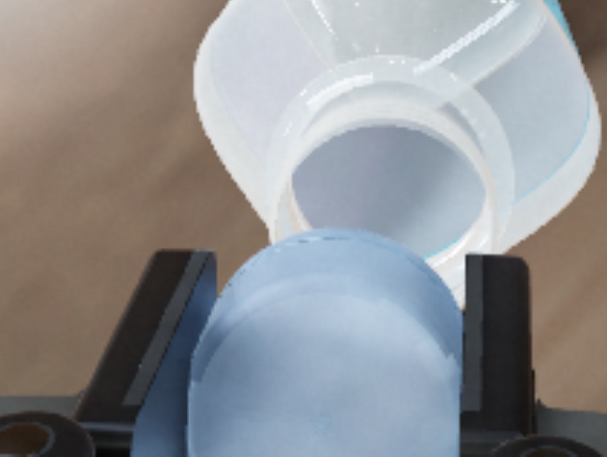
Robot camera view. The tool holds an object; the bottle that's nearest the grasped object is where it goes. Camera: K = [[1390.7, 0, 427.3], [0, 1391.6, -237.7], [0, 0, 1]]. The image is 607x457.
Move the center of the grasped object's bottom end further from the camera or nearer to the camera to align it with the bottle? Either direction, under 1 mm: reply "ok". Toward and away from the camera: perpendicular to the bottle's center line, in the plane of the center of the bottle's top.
Nearer
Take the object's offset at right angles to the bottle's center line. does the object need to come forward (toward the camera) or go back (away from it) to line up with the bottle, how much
forward, 14.4 mm
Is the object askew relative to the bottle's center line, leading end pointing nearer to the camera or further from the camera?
Further
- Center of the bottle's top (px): x=383, y=229
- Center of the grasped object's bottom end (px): x=337, y=362
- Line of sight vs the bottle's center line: 22 deg
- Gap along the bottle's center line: 0.41 cm
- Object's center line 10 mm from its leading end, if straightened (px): x=330, y=406
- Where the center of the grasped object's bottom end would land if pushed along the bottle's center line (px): x=340, y=345
